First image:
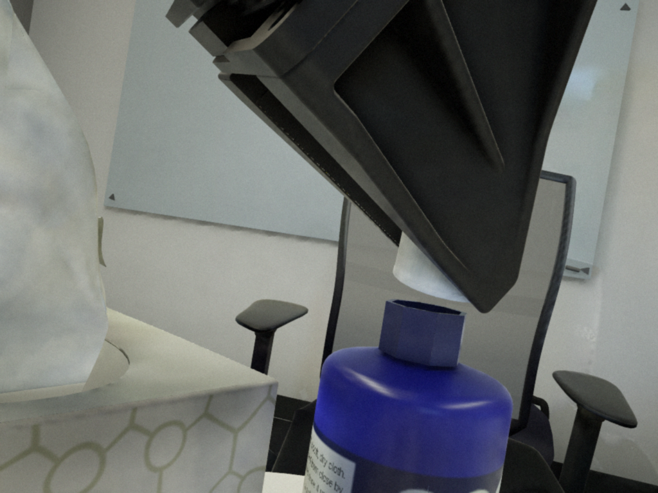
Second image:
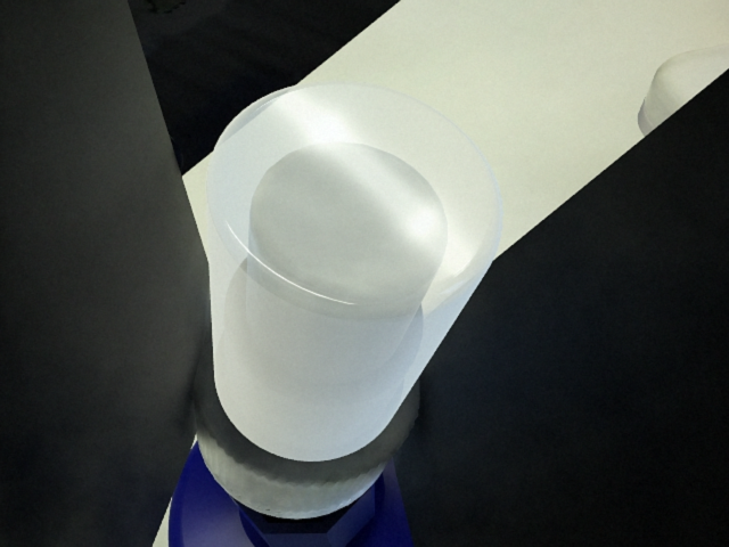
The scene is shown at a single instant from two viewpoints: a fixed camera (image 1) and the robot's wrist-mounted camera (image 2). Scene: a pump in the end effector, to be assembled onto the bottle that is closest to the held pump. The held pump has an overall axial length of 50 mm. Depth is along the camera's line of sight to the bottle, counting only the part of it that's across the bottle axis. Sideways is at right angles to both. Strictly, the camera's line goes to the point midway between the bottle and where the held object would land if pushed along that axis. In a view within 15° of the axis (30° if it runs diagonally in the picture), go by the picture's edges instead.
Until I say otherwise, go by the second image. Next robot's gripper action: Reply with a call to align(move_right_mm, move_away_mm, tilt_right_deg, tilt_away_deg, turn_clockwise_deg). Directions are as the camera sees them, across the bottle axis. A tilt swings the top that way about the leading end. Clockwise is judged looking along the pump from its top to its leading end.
align(-2.0, -3.2, -10, 10, 0)
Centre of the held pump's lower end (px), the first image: (443, 282)
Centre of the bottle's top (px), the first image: (426, 306)
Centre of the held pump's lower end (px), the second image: (298, 413)
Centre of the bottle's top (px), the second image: (299, 458)
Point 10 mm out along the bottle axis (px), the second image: (289, 430)
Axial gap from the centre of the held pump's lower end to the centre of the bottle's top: 0.007 m
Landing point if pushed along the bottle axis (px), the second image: (305, 434)
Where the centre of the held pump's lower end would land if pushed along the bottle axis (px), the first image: (439, 308)
